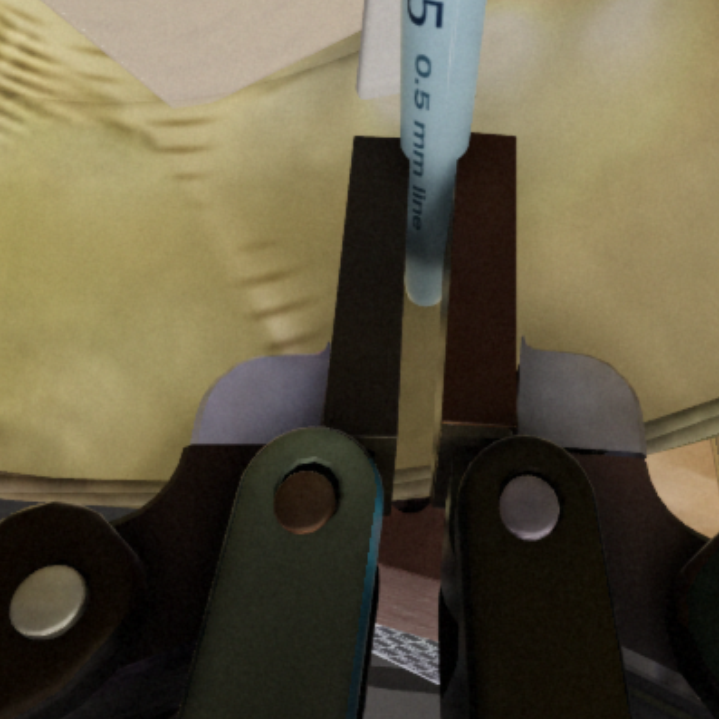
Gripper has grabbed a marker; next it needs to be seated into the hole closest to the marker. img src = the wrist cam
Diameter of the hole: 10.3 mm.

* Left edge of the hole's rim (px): (386, 485)

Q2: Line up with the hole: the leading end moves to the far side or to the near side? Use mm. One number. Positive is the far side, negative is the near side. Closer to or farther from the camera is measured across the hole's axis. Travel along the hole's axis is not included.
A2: -2.3

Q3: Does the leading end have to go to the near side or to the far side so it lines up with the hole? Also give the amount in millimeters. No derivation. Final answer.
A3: Near side, 2.3 mm
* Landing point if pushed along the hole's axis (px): (408, 475)
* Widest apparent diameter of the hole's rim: 51 px
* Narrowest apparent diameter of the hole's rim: 48 px

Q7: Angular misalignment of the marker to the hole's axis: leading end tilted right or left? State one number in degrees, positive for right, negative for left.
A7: 1

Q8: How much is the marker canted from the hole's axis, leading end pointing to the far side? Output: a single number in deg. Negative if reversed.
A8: -2

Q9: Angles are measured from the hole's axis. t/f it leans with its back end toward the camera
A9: false
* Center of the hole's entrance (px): (410, 487)
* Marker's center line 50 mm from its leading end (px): (443, 21)
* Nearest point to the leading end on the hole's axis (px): (427, 307)
